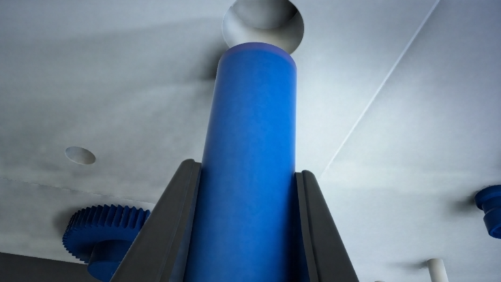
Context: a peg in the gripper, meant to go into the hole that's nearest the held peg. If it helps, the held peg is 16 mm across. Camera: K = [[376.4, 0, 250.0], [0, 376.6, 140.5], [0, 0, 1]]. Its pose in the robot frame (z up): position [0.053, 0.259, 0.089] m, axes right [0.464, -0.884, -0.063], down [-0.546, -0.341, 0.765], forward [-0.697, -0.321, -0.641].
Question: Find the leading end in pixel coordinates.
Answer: (257,70)
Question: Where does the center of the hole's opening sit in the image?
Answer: (263,31)
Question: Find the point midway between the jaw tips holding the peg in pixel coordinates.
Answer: (250,191)
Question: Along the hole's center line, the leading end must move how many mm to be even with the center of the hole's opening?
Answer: 8.0 mm
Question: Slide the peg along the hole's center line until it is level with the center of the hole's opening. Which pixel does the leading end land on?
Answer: (259,46)
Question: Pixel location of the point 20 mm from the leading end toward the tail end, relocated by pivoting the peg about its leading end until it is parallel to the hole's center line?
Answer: (251,146)
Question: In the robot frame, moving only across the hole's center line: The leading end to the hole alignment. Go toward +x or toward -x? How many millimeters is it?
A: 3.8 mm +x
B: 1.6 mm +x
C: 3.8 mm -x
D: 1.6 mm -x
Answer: A
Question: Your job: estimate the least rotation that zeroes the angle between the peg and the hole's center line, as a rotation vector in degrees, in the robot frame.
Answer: [-3, 7, 0]
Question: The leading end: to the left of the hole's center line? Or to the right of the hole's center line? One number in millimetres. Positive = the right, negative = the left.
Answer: -0.5
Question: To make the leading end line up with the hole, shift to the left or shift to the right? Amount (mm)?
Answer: Right, 0.5 mm
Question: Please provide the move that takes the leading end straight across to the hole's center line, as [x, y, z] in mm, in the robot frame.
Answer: [3.8, 1.2, 0.0]
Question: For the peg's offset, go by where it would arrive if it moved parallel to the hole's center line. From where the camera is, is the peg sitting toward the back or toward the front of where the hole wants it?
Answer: back
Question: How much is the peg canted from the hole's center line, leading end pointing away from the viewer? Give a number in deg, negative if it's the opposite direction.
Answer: -7.7
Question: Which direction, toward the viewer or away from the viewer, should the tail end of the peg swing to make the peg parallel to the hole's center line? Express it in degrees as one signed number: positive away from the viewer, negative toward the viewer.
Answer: -7.7
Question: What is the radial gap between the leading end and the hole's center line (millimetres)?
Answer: 3.9 mm
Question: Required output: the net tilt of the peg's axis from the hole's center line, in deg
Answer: 7.7°
